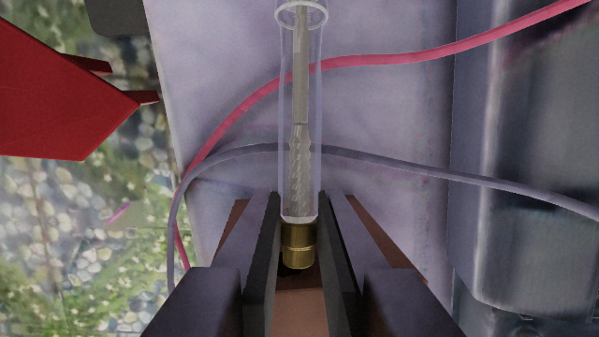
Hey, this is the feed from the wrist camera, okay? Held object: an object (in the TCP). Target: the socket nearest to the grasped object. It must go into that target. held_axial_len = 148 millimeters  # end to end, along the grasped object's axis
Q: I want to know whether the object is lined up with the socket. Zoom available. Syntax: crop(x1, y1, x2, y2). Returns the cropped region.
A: crop(180, 137, 380, 337)
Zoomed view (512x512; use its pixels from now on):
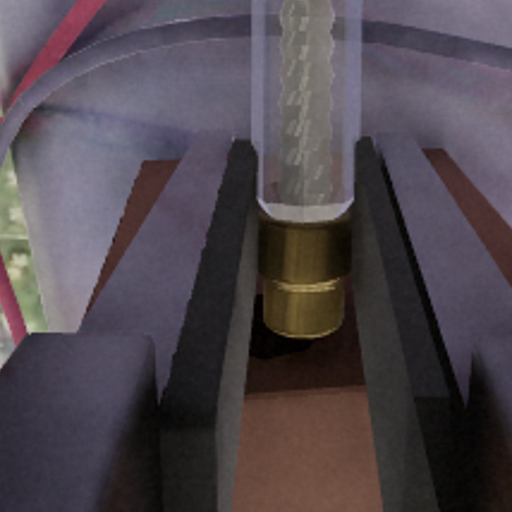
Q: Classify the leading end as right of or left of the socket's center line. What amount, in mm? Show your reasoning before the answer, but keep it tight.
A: Leading end at x=303, y=325, socket at x=270, y=322
Gap along the axis ≈ 2.8 mm
Pushed straight in, it lands at x=303, y=347
Its miss has a component of 32.8 px right
Scale that way ≈ 8.4 px/mm
Offset = 32.8 / 8.4 = 3.9 mm
So: Right, 3.9 mm
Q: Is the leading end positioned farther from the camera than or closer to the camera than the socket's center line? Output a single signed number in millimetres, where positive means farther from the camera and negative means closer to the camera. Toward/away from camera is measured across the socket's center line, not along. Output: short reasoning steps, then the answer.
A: Leading end at x=303, y=325, socket at x=270, y=322
Gap along the axis ≈ 2.8 mm
Pushed straight in, it lands at x=303, y=347
Its miss has a component of 25.3 px closer to the camera
Scale that way ≈ 5.29 px/mm
Offset = 25.3 / 5.29 = 4.8 mm
So: -4.8
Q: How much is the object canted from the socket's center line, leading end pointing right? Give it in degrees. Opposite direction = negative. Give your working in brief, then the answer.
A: Leading end at x=303, y=325
30 mm back along its center line: x=306, y=64
If it were straight, that would be at x=301, y=71
The difference has a component of 6.3 px right
At about 9.33 px/mm, that's 6.3 / 9.33 = 0.7 mm
Its rear end leans asin(0.7 / 30) = 1° that way, so its leading end points left
So: -1
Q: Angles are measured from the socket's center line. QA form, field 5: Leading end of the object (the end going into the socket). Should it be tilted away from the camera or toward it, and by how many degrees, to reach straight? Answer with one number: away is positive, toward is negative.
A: 10°
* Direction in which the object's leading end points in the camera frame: [-0.01, 1.00, 0.07]
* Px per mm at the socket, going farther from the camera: 5.0
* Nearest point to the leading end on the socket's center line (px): x=269, y=302
